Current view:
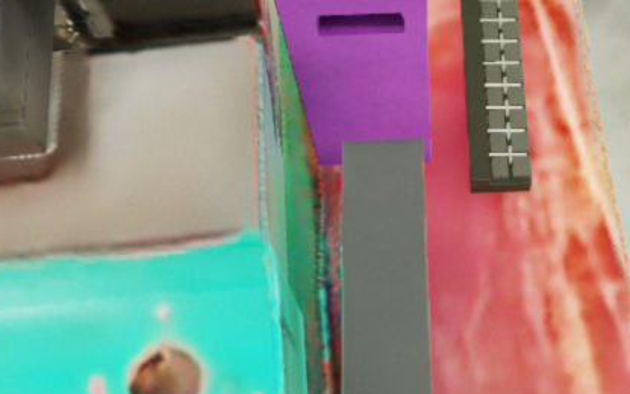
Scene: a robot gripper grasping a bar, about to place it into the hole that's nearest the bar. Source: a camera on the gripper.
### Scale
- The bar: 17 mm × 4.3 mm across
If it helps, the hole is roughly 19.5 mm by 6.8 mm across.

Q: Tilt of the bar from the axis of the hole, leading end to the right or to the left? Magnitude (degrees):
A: 0 degrees
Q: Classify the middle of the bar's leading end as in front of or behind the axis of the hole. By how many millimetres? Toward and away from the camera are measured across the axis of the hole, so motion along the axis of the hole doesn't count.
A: 1.4 mm behind
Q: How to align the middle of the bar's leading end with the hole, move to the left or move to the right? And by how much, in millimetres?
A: 4.8 mm left
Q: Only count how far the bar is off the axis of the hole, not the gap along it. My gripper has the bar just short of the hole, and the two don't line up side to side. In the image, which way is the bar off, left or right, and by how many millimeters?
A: Right, 4.8 mm
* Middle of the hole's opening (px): (360, 24)
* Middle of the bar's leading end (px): (383, 141)
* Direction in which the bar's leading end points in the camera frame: [-0.03, -0.93, 0.36]
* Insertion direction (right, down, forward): [-0.02, -0.94, 0.35]
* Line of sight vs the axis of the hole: 51 degrees
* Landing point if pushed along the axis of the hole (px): (382, 29)
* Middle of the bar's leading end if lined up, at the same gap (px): (360, 137)
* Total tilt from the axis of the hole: 1 degree
